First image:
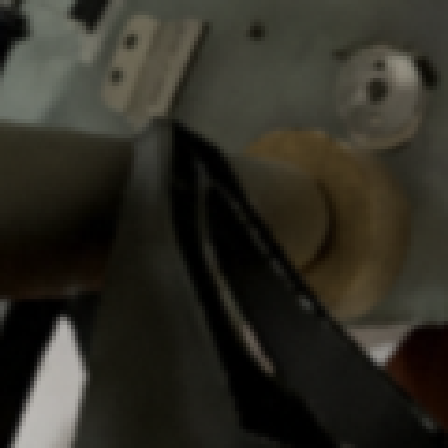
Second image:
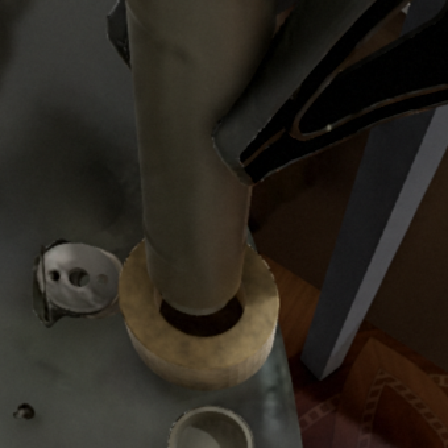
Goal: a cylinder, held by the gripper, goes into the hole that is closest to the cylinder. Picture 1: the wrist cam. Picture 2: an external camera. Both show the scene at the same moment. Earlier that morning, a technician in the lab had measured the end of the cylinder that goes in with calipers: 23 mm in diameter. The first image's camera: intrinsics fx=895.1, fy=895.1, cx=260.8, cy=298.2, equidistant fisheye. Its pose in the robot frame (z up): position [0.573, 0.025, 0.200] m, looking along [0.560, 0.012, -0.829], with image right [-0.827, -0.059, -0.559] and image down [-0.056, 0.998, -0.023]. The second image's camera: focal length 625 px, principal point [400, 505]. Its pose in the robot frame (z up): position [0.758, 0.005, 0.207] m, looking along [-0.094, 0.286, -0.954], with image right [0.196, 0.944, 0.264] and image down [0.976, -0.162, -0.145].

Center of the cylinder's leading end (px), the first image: [287, 218]
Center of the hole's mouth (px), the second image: [200, 295]
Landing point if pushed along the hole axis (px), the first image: [293, 219]
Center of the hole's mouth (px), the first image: [285, 224]
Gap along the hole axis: 2.3 mm
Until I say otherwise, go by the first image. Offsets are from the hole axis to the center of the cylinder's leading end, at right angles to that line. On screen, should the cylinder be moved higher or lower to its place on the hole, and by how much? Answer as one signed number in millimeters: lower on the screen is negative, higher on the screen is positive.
-1.4 mm
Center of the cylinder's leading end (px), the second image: [194, 284]
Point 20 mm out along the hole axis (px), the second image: [197, 256]
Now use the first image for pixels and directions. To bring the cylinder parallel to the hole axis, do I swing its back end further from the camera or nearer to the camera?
Further
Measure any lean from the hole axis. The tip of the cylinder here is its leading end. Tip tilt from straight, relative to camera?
7.9° away from the camera.
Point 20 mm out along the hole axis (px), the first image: [230, 215]
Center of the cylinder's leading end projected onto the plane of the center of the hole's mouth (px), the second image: [195, 288]
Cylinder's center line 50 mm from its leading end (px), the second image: [198, 129]
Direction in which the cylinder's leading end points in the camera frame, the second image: [-0.31, 0.28, 0.91]
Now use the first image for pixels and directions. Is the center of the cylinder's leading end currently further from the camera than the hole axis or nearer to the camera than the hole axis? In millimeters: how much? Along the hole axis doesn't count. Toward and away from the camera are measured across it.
Nearer, 1.8 mm
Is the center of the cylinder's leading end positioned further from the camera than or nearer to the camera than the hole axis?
Nearer
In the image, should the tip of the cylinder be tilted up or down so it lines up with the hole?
down
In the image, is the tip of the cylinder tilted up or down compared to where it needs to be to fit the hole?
up
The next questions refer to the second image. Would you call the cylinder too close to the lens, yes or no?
No
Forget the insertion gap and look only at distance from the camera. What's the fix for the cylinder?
Move it toward the camera.
